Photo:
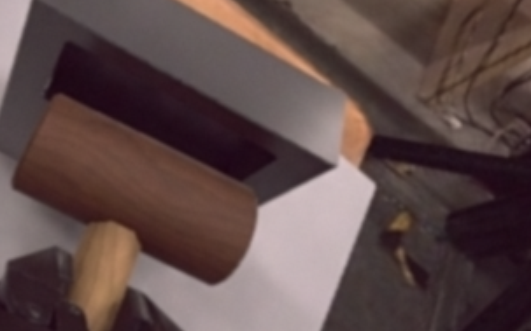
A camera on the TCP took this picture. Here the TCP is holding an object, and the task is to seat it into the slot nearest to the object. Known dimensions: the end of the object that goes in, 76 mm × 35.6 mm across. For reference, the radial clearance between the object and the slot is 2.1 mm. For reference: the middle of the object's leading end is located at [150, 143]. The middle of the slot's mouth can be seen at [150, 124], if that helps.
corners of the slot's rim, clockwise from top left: [66, 38], [280, 157], [219, 195], [41, 97]
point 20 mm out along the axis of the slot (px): [131, 170]
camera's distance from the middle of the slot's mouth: 17.6 cm
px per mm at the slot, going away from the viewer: 1.6
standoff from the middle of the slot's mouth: 4.7 mm
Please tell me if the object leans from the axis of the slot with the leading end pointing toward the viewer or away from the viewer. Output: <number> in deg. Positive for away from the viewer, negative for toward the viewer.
-9
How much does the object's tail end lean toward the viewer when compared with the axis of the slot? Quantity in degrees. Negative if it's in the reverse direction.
-9
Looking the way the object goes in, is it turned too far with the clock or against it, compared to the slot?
Against it
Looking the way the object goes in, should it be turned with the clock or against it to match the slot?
With it
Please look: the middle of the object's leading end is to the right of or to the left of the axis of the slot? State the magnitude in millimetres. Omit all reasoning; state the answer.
2.6 mm right
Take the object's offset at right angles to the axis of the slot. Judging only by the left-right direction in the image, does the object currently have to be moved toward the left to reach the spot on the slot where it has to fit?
Yes
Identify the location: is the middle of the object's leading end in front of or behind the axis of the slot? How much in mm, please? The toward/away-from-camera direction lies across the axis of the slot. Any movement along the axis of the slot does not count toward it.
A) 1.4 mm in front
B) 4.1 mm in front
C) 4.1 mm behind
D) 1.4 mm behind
C
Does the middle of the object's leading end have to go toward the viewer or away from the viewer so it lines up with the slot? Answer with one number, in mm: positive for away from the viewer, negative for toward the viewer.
-4.1
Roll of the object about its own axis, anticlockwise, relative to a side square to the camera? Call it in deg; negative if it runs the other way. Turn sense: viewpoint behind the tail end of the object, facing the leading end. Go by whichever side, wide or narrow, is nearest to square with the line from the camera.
-10
